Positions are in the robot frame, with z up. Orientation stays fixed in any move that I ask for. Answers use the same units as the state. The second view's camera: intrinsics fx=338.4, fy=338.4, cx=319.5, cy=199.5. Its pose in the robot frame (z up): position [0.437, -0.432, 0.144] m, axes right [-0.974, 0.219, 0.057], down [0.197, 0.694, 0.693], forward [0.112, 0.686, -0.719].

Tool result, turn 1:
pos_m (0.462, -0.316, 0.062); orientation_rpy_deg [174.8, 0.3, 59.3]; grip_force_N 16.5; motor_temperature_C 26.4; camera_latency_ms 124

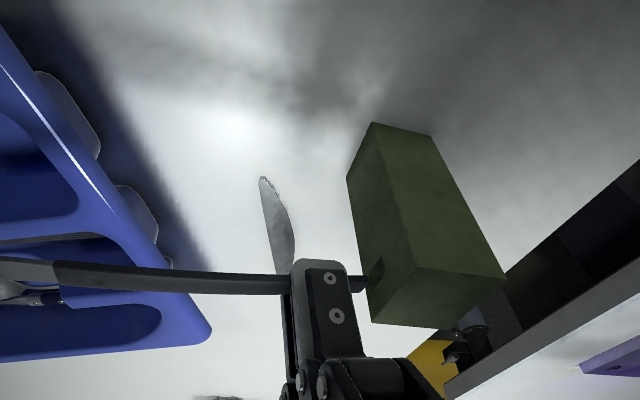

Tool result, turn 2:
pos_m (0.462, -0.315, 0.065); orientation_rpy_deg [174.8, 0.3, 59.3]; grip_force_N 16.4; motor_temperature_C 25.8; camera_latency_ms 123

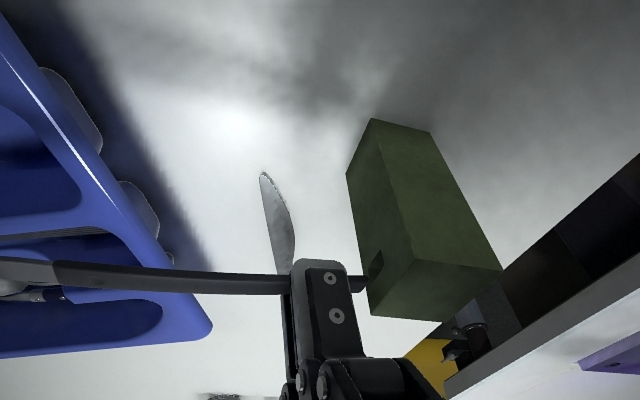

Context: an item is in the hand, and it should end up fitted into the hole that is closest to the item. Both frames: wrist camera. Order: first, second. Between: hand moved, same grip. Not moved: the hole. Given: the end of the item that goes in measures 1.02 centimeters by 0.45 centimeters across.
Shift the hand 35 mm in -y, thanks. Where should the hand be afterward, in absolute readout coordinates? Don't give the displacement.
(0.462, -0.350, 0.065)

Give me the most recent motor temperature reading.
25.8 C
